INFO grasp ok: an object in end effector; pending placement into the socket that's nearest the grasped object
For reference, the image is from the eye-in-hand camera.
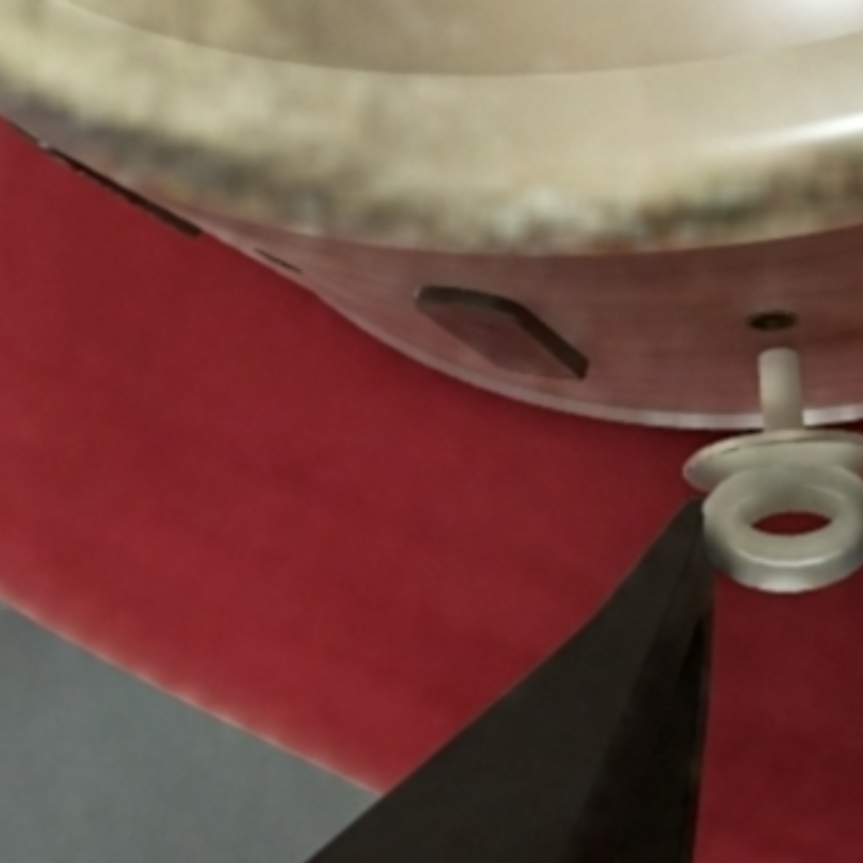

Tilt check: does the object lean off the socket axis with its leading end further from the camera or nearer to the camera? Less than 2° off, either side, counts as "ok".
further

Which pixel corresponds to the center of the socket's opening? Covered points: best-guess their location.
[772, 323]

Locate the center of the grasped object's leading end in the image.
[778, 356]

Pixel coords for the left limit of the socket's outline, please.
[750, 324]

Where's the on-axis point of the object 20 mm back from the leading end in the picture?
[789, 497]

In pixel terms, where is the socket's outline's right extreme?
[794, 321]

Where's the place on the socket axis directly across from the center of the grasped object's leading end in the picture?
[774, 356]

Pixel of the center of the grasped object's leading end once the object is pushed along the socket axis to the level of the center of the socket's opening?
[776, 323]

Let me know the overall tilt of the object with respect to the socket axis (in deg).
5

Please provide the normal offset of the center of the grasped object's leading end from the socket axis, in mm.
0.6
